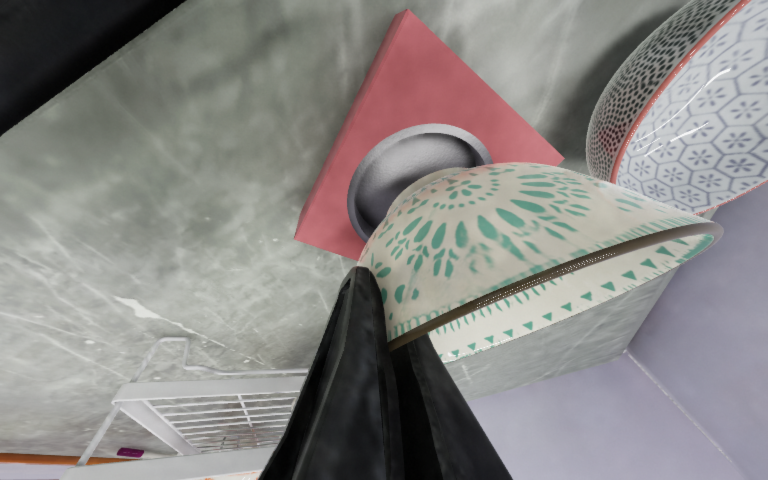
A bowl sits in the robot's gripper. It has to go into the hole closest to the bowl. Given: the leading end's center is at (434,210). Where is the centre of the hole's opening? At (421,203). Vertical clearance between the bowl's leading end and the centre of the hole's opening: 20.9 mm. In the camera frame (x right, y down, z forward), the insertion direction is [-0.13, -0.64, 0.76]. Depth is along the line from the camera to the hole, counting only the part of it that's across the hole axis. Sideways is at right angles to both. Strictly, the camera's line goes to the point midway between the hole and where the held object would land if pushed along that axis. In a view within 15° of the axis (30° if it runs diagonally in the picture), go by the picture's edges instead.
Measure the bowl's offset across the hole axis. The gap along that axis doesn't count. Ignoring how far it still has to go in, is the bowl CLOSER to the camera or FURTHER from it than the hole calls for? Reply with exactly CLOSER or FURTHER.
CLOSER
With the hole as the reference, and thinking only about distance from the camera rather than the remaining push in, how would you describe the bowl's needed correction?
Further from the camera
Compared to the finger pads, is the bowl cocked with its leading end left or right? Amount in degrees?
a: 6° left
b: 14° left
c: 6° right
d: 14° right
b
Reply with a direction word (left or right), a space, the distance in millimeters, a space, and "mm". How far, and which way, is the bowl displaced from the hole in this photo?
right 4.5 mm
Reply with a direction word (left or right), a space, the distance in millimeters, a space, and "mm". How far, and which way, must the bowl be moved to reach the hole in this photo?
left 4.5 mm
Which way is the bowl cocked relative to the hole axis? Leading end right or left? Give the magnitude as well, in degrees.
Left, 1°
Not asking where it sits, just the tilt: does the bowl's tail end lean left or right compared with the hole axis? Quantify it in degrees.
Right, 1°
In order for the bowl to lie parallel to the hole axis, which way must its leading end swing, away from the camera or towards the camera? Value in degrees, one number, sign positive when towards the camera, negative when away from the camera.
-17
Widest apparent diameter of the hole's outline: 140 px
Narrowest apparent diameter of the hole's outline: 113 px
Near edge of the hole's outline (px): (391,144)
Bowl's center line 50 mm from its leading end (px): (485,301)
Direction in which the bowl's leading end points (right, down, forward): [-0.28, -0.79, 0.55]
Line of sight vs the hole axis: 35°
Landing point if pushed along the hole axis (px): (424,190)
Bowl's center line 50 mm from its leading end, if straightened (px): (476,288)
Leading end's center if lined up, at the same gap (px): (431,224)
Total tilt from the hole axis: 17°
